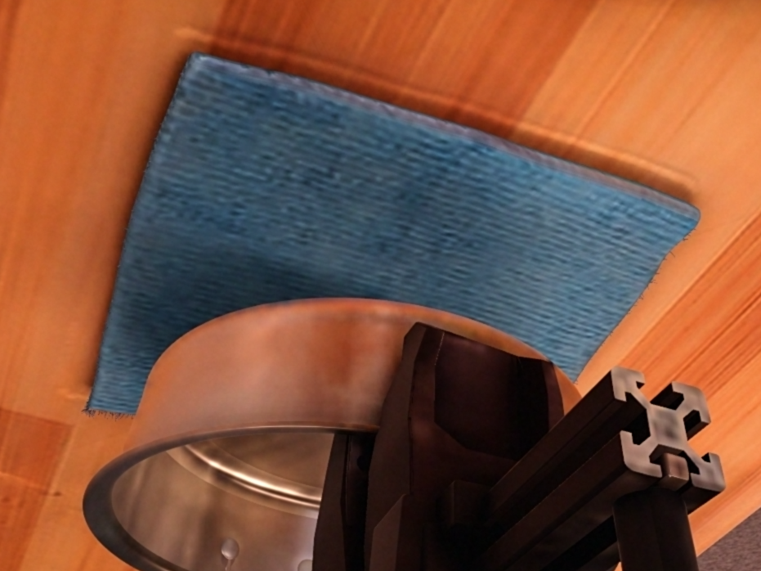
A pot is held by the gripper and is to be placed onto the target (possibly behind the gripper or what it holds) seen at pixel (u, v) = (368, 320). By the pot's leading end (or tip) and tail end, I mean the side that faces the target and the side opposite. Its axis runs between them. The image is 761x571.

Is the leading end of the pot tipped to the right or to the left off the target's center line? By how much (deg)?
5.6° right

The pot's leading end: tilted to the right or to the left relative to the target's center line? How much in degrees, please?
5.6° right

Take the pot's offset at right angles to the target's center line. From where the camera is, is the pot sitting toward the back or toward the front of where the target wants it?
back

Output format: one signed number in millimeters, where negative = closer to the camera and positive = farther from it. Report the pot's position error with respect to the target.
1.1

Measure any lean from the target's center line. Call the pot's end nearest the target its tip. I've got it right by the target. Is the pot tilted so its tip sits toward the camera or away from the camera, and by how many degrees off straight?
Tip toward the camera, 11.4°
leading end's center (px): x=368, y=414
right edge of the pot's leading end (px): x=577, y=430
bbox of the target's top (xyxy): [83, 40, 710, 494]
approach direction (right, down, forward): [-0.03, -0.66, 0.75]
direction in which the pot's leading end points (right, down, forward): [0.07, -0.79, 0.60]
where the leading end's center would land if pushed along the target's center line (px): x=368, y=324
